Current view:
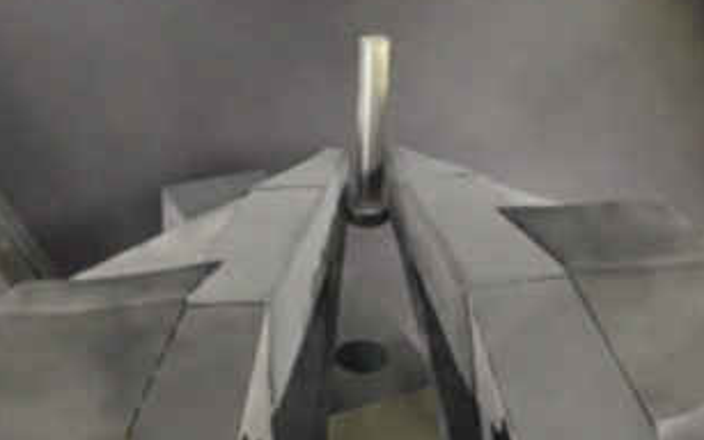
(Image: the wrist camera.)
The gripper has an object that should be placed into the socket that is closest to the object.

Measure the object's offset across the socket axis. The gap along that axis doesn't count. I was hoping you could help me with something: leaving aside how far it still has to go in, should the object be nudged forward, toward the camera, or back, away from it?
forward
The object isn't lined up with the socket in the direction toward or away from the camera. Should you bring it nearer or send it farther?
Nearer
